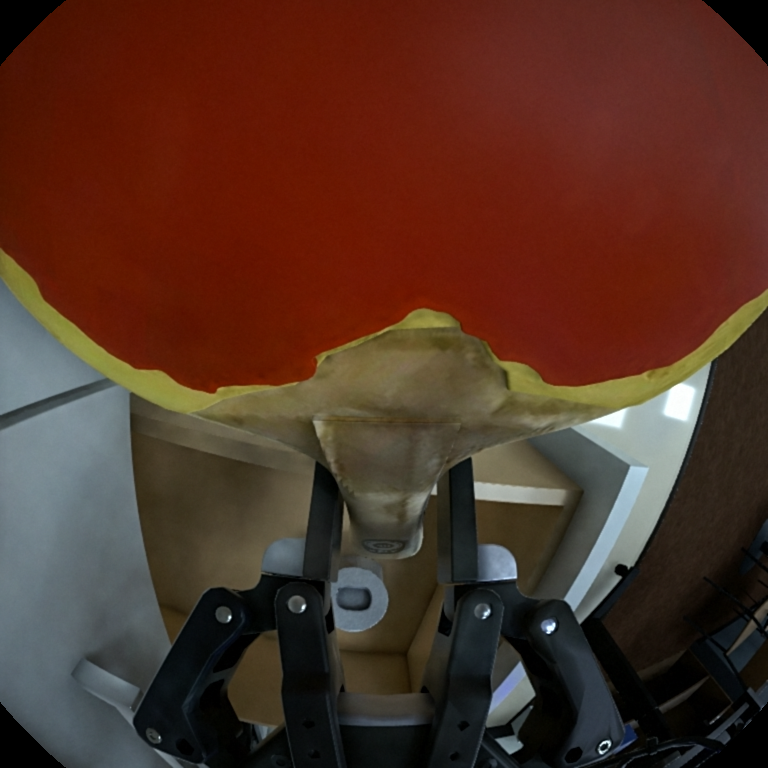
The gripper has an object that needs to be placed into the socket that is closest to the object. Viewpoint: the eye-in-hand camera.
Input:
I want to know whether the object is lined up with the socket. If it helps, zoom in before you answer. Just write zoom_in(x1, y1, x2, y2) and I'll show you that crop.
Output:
zoom_in(150, 340, 540, 730)
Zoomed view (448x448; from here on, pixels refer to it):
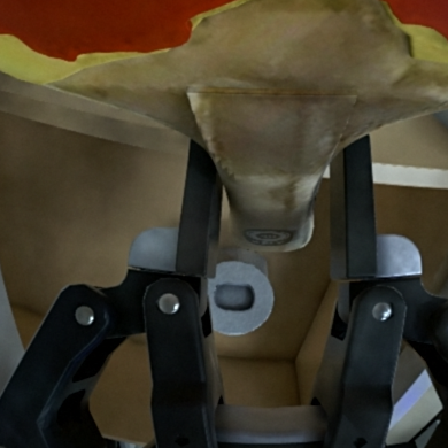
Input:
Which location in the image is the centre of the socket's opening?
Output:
(234, 296)
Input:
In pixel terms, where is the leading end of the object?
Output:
(270, 222)
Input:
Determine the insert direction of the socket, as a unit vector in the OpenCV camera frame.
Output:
[-0.13, 0.69, 0.71]
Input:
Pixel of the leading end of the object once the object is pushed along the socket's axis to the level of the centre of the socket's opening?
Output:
(238, 294)
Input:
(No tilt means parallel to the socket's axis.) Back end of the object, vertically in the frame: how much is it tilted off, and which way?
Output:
6°, down
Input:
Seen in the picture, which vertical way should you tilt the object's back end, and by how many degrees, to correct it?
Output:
Up, 6°
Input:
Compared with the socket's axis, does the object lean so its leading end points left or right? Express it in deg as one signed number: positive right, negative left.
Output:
6
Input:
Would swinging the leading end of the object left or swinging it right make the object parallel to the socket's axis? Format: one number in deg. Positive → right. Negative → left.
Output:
-6
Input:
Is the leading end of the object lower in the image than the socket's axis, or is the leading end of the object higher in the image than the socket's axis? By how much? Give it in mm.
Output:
2 mm higher
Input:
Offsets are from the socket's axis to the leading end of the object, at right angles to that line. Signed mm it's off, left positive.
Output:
-4 mm
